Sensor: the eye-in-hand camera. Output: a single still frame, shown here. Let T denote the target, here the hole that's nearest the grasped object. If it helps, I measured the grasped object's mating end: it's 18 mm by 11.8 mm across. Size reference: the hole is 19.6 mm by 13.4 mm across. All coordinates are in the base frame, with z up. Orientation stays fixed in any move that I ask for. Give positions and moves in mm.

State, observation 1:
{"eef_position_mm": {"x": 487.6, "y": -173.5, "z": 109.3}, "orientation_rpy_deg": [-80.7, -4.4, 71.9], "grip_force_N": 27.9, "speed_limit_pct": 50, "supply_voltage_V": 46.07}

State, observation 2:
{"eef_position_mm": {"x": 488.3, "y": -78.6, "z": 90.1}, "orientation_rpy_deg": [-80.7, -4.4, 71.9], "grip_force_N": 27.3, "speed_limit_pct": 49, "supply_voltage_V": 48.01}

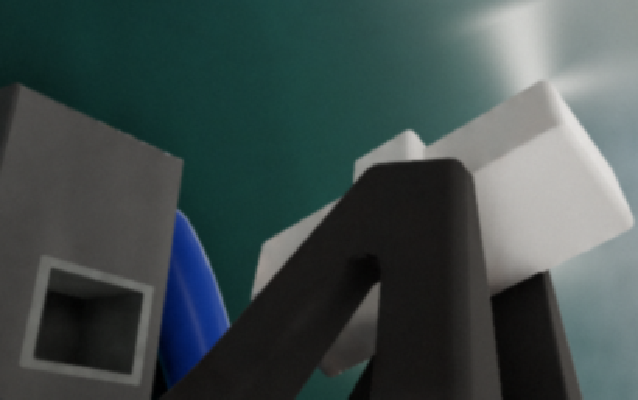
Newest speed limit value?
49%

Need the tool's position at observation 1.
{"x": 487.6, "y": -173.5, "z": 109.3}
